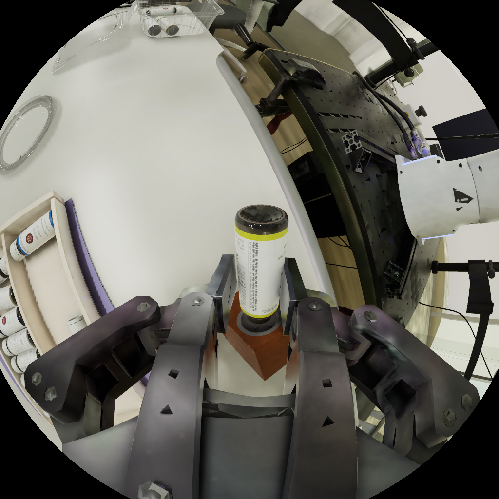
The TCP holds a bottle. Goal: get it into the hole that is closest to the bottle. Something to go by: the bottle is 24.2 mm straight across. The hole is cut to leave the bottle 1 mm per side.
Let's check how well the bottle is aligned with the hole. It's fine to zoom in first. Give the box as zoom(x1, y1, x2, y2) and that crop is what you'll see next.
zoom(180, 200, 350, 370)
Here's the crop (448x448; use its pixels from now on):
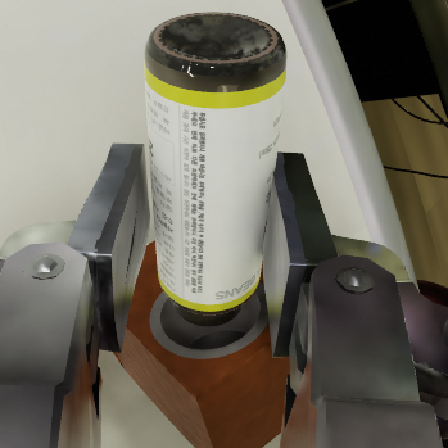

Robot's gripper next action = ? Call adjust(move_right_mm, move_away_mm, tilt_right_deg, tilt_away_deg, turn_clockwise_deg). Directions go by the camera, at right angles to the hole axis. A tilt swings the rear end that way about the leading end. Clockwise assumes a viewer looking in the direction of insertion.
adjust(-0.4, 0.3, -9, 10, 0)

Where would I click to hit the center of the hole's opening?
(209, 310)

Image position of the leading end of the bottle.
(208, 296)

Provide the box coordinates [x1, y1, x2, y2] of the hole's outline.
[160, 276, 259, 349]

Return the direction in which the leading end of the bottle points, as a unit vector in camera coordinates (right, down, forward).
[0.01, 0.82, 0.57]

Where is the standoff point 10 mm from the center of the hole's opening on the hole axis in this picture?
(203, 283)

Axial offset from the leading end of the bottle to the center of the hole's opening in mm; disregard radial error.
5.4 mm

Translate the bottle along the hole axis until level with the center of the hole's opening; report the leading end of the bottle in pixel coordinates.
(211, 311)
